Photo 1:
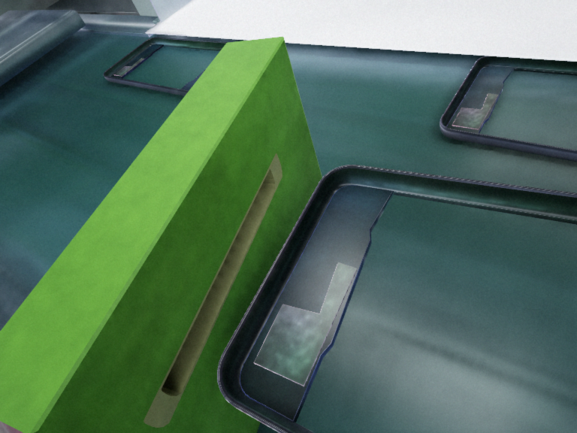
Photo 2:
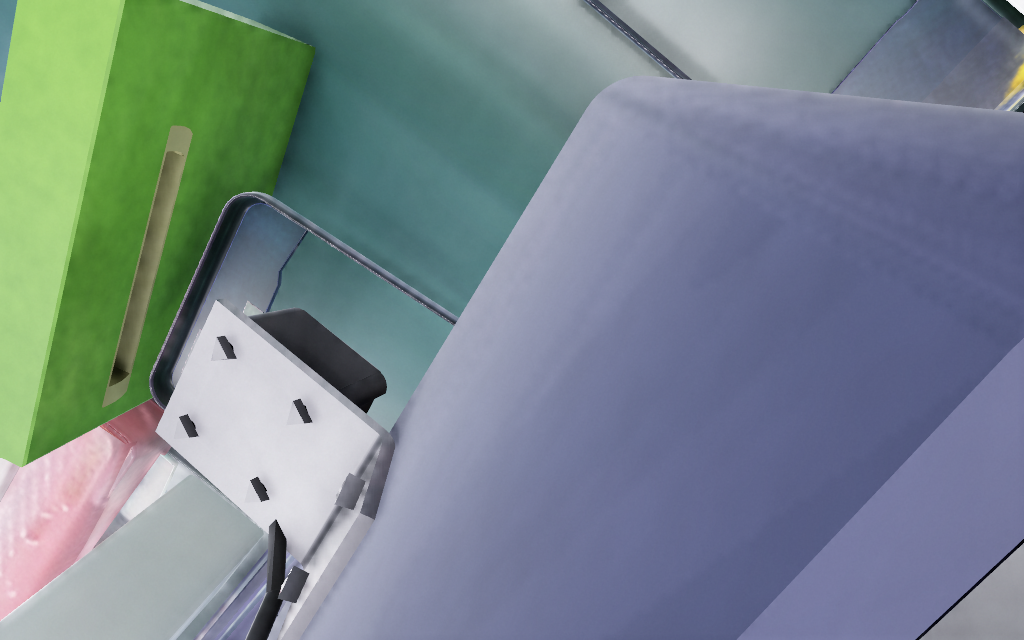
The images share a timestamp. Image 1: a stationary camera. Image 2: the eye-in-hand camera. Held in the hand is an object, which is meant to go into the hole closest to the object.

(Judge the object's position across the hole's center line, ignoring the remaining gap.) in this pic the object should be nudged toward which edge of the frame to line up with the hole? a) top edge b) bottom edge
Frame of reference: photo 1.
b
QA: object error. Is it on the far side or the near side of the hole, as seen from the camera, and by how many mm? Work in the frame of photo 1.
Near side, 1.6 mm
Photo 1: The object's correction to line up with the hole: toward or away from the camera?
Away
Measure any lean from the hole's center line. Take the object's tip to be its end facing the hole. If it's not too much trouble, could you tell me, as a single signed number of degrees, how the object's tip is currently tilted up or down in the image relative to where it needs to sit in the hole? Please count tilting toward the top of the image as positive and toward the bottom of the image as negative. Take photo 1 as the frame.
+7°
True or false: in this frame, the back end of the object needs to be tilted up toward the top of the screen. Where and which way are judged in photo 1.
True
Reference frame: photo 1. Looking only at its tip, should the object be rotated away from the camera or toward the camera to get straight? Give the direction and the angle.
Toward the camera, 5°
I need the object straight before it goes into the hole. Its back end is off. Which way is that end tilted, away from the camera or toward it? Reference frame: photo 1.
Toward the camera.
